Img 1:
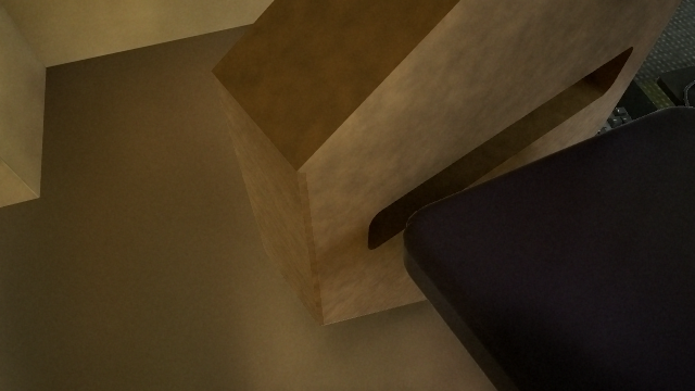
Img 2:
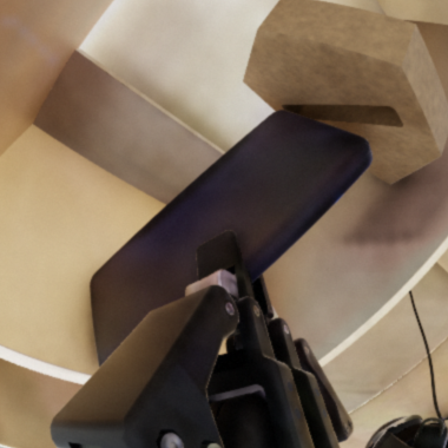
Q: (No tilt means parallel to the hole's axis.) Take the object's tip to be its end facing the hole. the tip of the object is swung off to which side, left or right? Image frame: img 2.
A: right
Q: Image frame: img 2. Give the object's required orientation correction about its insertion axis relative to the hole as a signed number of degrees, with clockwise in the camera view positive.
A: -4°
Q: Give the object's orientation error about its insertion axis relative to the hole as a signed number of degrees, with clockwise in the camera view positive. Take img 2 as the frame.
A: 4°
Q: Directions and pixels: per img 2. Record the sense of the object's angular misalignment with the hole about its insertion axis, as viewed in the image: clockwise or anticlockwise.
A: clockwise
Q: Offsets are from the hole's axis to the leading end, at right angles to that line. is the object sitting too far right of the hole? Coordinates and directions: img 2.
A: no
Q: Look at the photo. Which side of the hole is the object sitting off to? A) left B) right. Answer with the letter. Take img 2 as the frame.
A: A
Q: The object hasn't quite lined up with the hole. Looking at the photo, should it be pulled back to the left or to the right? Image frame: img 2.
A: It should be pulled back to the right.
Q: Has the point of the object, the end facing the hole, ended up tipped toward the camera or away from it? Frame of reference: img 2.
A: Away from it
